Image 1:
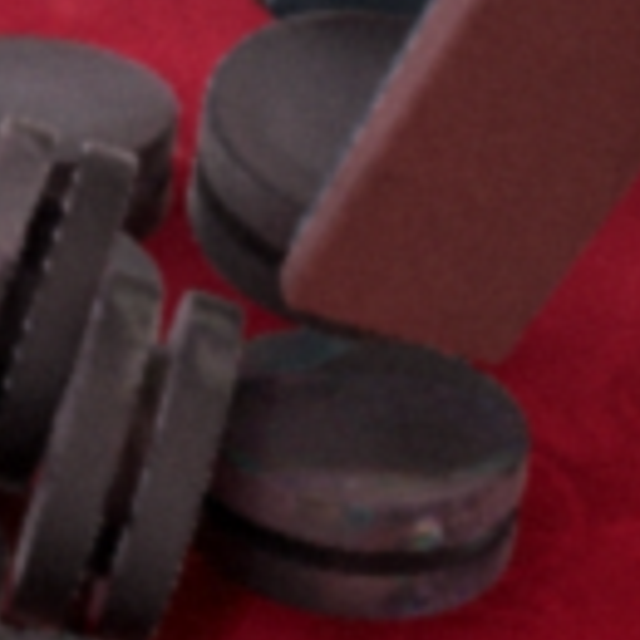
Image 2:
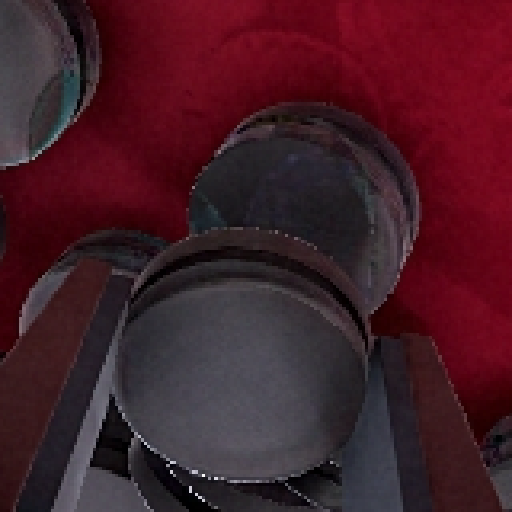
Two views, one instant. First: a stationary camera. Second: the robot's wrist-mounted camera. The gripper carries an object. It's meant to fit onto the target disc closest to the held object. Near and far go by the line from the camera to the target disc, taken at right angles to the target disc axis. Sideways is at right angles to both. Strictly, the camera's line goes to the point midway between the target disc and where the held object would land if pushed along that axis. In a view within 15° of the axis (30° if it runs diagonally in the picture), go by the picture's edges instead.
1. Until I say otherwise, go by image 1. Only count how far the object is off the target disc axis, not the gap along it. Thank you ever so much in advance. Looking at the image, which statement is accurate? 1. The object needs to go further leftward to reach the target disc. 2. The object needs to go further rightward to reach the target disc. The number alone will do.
2

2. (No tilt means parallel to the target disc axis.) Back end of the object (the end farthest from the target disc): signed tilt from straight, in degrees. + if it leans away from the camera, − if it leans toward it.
-12°

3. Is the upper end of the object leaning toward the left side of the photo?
No

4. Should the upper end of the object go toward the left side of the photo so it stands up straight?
Yes

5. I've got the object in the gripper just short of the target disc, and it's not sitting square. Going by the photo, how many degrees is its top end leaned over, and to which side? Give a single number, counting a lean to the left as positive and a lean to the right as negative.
-3°

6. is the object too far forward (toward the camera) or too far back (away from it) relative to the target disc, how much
too far forward, 1.1 mm
